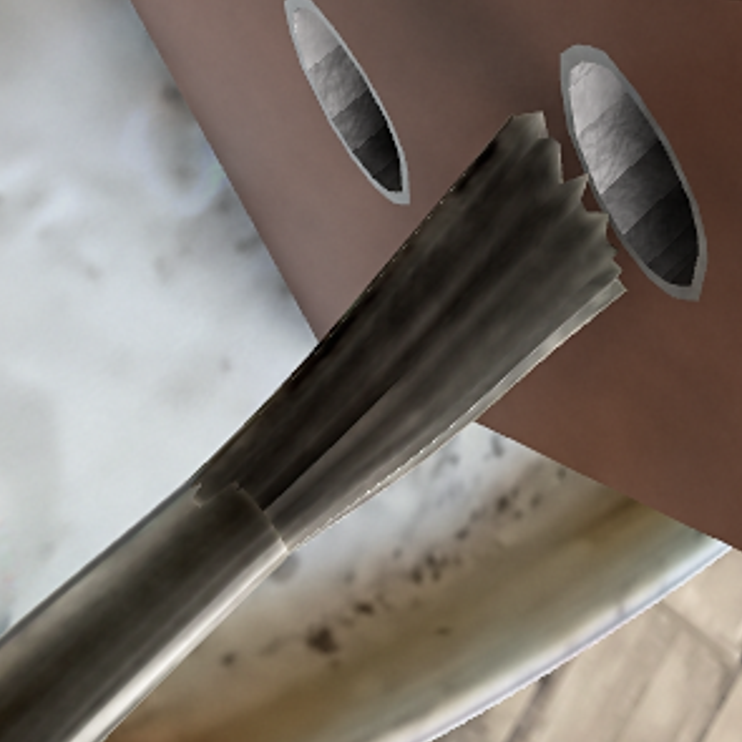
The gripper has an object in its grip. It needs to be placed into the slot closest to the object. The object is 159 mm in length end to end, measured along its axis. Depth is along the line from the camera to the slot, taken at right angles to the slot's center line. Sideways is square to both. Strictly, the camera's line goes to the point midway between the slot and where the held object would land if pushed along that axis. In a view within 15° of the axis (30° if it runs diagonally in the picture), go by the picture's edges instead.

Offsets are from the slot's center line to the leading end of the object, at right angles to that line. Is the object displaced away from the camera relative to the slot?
Yes
